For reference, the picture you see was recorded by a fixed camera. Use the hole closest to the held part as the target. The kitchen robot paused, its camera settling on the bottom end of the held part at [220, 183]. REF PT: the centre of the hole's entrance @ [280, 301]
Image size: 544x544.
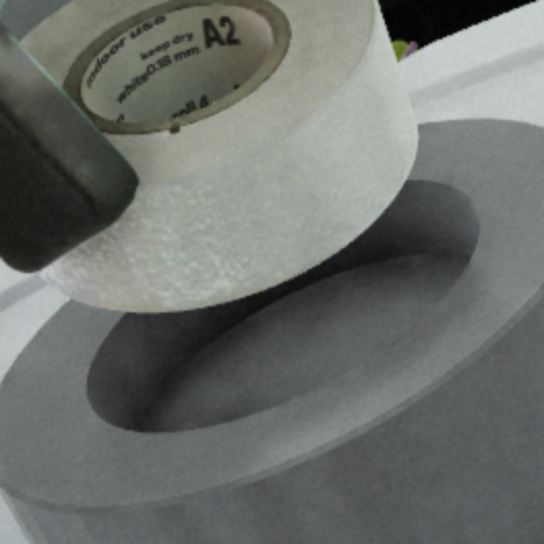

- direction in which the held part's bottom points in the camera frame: [0.29, 0.77, 0.57]
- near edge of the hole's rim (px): [323, 384]
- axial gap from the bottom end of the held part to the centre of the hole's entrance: 18.9 mm
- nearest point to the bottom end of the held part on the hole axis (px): [221, 186]
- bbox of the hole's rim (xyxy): [86, 179, 478, 432]
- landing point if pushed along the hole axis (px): [280, 298]
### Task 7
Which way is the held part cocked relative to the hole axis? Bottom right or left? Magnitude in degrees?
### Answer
left, 6°
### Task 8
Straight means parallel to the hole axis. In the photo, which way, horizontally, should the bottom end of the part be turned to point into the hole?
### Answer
Right
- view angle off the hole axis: 66°
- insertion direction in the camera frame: [0.42, 0.82, 0.39]
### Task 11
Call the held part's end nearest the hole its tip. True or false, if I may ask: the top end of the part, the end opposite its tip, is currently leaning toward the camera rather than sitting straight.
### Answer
True
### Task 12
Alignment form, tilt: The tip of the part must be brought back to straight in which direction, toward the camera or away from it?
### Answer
The tip must be brought back 11° toward the camera.
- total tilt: 13°
